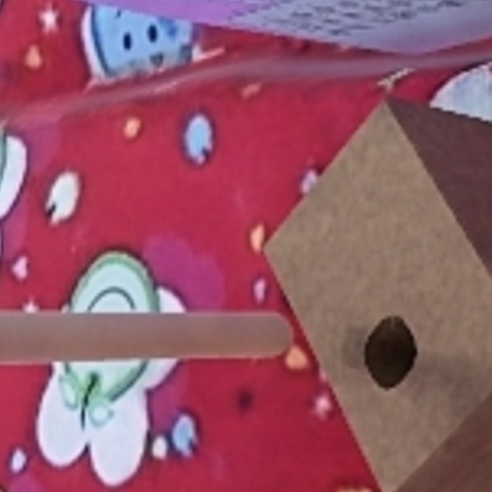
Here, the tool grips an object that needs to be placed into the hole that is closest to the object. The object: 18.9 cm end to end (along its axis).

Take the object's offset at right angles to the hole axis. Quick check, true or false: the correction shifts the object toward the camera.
True

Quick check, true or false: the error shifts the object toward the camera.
False

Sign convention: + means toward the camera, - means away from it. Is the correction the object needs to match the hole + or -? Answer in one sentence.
The correction is +.

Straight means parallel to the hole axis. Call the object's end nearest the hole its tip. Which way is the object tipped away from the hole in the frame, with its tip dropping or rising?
rising

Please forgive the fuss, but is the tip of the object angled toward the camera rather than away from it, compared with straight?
No

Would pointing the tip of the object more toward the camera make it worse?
No
